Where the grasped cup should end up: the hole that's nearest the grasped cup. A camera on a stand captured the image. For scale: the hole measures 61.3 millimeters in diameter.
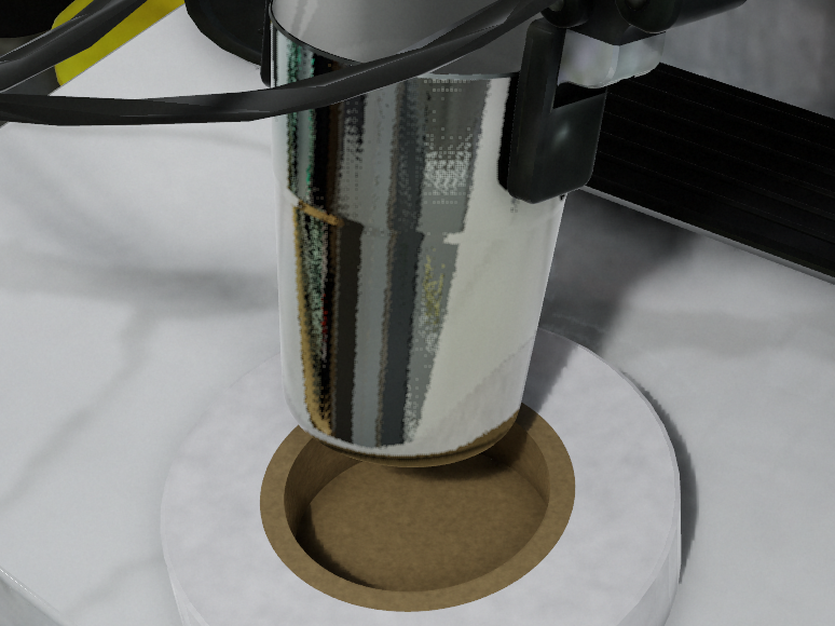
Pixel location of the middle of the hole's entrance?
[416, 488]
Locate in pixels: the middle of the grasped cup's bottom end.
[399, 416]
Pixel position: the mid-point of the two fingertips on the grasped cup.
[417, 162]
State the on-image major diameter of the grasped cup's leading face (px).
207
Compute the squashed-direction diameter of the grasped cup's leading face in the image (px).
106
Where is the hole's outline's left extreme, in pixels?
[283, 506]
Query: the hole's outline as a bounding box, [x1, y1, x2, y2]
[284, 394, 550, 591]
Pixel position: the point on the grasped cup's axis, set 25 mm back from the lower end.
[406, 322]
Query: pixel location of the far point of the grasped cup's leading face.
[387, 363]
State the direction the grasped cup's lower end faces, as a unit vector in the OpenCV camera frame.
[-0.04, 0.87, 0.50]
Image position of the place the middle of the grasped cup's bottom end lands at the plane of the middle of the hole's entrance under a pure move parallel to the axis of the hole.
[402, 442]
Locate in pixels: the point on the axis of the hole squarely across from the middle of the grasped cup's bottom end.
[412, 462]
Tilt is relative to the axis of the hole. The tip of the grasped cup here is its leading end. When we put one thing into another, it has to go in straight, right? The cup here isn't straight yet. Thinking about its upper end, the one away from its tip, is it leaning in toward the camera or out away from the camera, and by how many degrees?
Out away from the camera, 14 degrees.
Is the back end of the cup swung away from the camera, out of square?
Yes
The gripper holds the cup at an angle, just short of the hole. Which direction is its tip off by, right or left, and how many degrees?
Left, 11 degrees
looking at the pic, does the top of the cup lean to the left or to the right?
right
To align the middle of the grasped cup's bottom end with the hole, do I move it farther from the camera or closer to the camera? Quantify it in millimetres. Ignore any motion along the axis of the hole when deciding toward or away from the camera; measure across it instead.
15.0 mm closer
